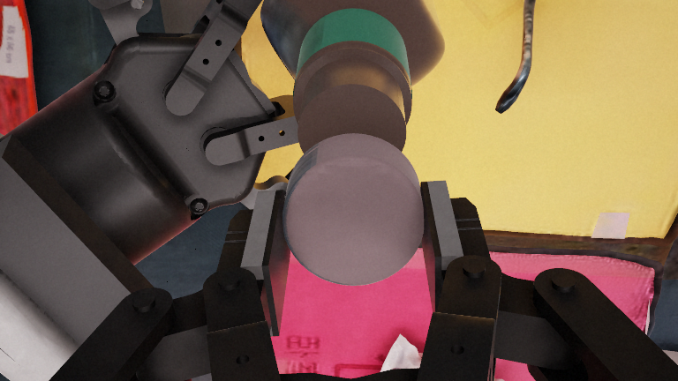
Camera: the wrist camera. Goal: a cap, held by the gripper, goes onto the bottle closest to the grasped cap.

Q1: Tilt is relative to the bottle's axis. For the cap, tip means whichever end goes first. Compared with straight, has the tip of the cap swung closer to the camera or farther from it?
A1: farther

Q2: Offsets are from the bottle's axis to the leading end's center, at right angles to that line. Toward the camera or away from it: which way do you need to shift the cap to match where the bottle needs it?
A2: Toward

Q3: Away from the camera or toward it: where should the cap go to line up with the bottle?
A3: Toward it

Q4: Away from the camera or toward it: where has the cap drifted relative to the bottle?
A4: Away from it
